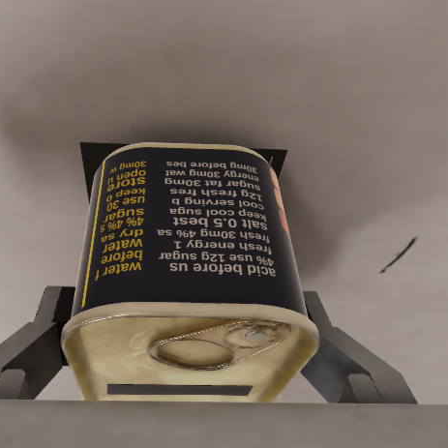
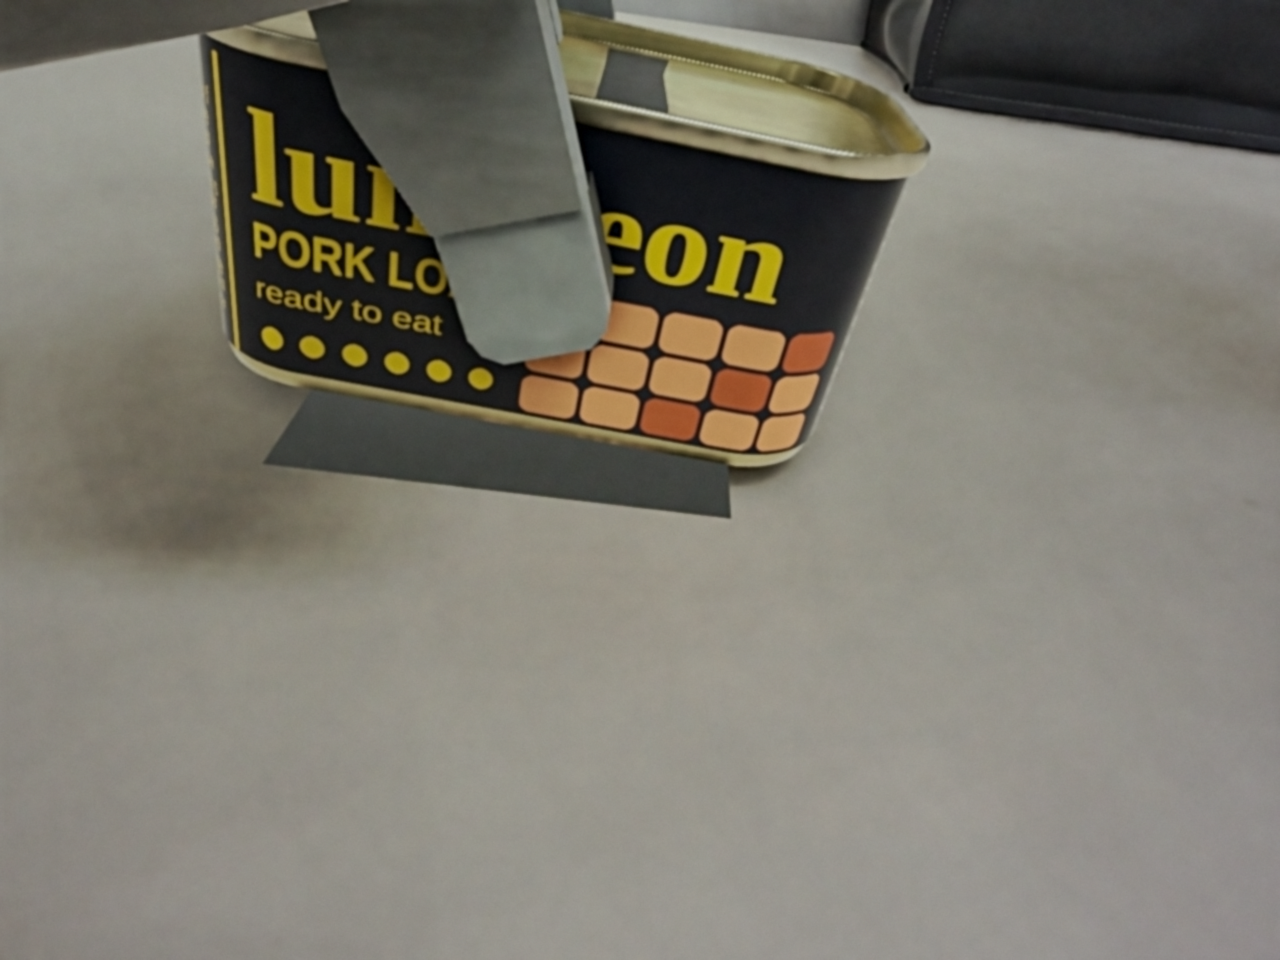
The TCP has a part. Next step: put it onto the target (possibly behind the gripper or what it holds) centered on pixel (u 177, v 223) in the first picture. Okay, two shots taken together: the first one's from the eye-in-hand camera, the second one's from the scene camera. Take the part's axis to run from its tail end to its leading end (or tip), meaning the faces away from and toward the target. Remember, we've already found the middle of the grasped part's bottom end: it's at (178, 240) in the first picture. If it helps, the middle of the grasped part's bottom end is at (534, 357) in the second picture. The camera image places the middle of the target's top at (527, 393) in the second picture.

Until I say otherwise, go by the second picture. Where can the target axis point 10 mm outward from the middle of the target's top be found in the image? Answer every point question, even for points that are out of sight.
(530, 342)
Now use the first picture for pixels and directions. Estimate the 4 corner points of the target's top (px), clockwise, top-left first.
(79, 141), (289, 148), (245, 280), (97, 276)
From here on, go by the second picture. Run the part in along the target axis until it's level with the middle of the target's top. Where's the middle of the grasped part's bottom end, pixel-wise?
(531, 393)
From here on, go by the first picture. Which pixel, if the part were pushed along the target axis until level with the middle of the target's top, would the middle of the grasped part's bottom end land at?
(178, 224)
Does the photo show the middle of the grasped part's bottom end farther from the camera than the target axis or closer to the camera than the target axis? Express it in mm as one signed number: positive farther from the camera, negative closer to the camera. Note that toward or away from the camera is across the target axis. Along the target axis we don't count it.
1
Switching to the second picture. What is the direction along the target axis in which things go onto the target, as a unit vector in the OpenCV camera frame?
[-0.13, 0.81, 0.57]
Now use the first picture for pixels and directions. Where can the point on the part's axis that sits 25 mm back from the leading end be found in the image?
(179, 307)
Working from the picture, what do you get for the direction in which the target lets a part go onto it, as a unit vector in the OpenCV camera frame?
[0.00, -0.76, 0.65]
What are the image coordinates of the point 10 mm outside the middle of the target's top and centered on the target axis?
(177, 246)
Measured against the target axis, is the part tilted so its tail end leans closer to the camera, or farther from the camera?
Farther
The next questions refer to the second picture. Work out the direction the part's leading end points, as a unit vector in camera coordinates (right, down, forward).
[-0.19, 0.81, 0.56]
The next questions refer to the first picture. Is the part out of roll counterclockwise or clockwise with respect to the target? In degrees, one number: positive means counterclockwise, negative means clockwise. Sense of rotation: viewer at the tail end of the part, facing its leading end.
0
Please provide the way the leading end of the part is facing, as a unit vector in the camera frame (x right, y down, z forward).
[0.00, -0.80, 0.60]
